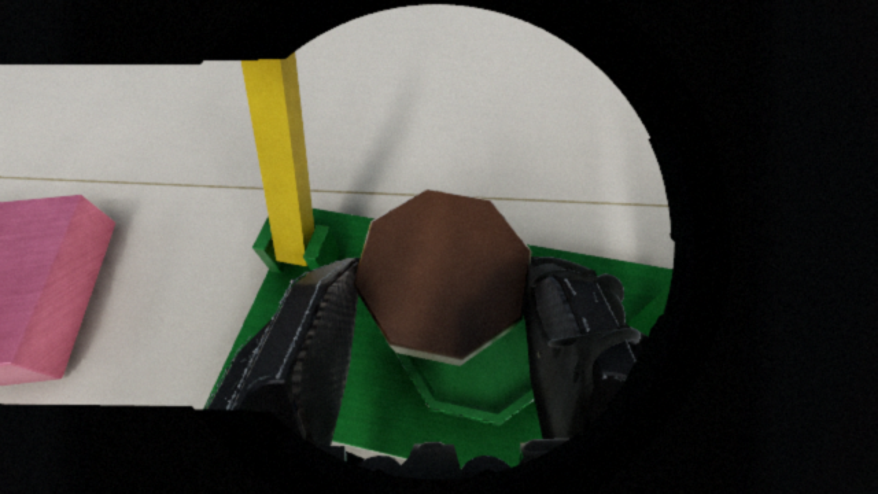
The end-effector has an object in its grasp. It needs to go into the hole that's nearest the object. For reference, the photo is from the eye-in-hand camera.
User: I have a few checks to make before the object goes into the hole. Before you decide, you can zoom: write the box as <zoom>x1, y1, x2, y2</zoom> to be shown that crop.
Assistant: <zoom>230, 114, 610, 494</zoom>
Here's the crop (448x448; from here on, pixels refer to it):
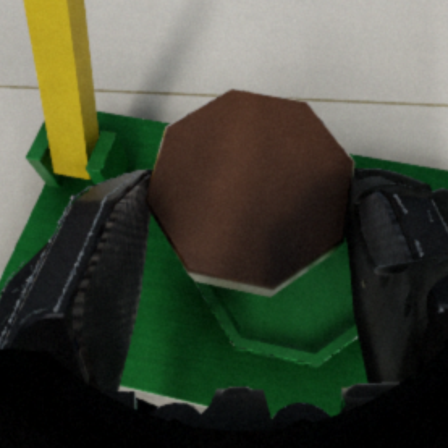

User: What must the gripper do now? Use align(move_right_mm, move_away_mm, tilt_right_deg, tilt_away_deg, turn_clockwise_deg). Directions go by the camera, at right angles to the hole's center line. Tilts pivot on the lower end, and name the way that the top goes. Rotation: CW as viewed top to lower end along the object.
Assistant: align(12.7, -5.2, -2, 10, 0)
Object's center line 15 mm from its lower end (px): (251, 184)
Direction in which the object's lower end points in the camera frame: [0.01, 0.35, 0.94]
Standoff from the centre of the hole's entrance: 25 mm
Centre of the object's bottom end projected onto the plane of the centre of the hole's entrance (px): (251, 238)
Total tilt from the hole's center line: 10.0°
